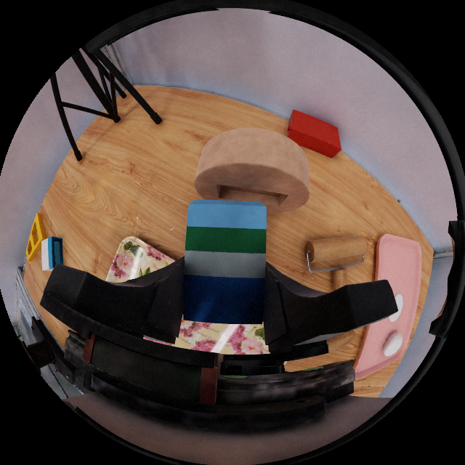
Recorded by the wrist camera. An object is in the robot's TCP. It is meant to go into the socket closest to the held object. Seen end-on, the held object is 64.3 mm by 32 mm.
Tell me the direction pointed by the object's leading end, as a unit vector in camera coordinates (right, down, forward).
[0.04, -0.99, 0.17]
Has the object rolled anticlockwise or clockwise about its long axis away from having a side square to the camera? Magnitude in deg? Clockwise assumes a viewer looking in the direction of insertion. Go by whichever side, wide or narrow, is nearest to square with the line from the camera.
2.2° anticlockwise
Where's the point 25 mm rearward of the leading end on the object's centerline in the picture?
(226, 232)
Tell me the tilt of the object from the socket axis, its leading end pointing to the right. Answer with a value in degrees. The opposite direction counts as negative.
-5.4
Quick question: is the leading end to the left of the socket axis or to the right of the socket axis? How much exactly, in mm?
21 mm left
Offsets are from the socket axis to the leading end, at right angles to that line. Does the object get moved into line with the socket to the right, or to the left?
right
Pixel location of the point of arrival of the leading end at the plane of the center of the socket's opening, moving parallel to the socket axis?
(230, 190)
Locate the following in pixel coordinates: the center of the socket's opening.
(251, 196)
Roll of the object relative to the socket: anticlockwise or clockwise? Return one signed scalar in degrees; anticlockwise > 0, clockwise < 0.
0.6
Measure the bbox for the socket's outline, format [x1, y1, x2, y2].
[216, 184, 288, 206]
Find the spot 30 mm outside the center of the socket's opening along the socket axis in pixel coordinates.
(247, 226)
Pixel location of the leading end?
(227, 205)
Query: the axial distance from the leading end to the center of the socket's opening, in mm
15
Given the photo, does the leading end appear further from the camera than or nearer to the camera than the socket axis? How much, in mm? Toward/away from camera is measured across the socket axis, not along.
Can't tell exactly from this view: probably between 14 mm nearer and 3 mm nearer. I'd look again from closer, or from another side.
